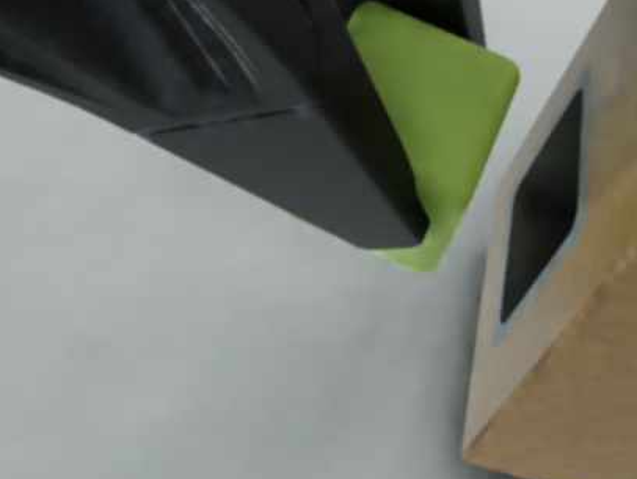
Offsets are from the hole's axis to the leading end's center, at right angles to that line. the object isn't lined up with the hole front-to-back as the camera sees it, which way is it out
back, away from the camera
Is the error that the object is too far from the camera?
Yes
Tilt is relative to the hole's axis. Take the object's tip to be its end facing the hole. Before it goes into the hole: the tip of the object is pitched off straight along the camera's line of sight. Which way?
Toward the lens
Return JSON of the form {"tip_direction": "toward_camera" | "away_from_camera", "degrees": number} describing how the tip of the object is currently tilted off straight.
{"tip_direction": "toward_camera", "degrees": 9.2}
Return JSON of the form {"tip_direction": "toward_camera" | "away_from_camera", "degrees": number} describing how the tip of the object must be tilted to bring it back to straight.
{"tip_direction": "away_from_camera", "degrees": 9.2}
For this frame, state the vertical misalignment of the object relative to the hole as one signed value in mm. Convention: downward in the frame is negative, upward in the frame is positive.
+1.4 mm
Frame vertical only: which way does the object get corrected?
Toward the bottom
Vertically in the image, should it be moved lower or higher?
Lower
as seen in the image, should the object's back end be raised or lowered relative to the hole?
it should be lowered.
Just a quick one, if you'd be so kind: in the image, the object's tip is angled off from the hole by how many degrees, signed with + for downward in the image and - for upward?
+4.8°
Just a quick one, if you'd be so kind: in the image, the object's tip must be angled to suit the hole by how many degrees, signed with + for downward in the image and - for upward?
-4.8°
